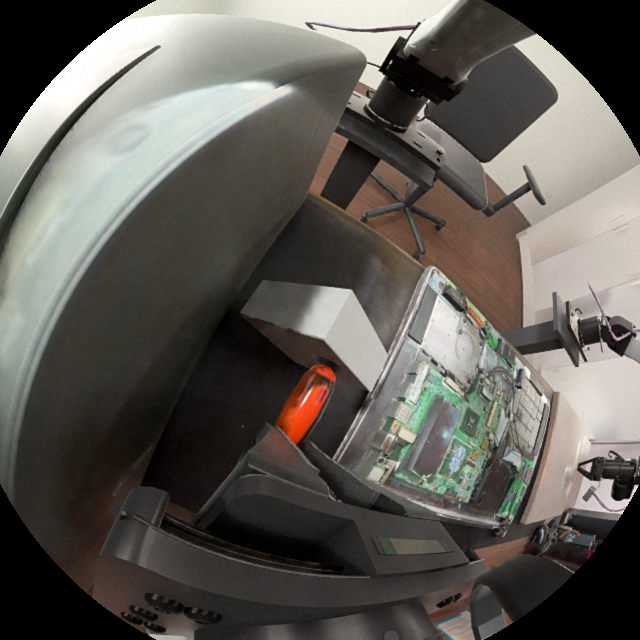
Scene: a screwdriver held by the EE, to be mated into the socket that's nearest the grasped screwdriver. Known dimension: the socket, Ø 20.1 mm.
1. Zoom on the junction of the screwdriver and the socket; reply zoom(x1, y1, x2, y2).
zoom(250, 340, 360, 450)
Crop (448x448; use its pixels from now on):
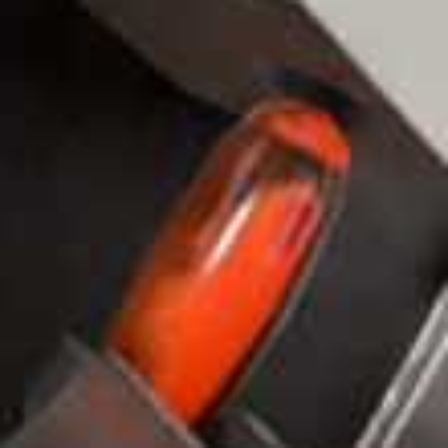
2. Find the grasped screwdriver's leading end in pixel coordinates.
(313, 111)
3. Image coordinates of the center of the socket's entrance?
(321, 99)
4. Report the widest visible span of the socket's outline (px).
152 px
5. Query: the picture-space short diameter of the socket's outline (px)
32 px
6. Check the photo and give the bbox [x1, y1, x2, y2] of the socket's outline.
[255, 60, 389, 137]
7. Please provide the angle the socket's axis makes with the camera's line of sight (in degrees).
78°
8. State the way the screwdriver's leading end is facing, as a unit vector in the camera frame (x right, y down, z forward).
[0.48, -0.81, 0.33]
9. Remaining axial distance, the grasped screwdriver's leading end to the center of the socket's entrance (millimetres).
2 mm
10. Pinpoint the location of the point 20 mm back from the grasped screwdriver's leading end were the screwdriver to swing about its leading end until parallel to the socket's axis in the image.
(238, 246)
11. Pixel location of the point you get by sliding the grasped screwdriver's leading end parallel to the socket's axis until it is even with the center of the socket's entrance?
(322, 96)
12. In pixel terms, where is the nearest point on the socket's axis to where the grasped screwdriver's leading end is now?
(313, 115)
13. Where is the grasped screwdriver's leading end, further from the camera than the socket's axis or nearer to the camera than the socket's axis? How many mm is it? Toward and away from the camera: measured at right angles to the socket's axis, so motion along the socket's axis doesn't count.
Can't tell exactly from this view: probably between 9 mm nearer and 2 mm further. A closer look or another angle would help.
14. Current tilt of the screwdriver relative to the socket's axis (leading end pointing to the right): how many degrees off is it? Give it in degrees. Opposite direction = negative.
0
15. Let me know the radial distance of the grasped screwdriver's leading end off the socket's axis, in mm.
2 mm
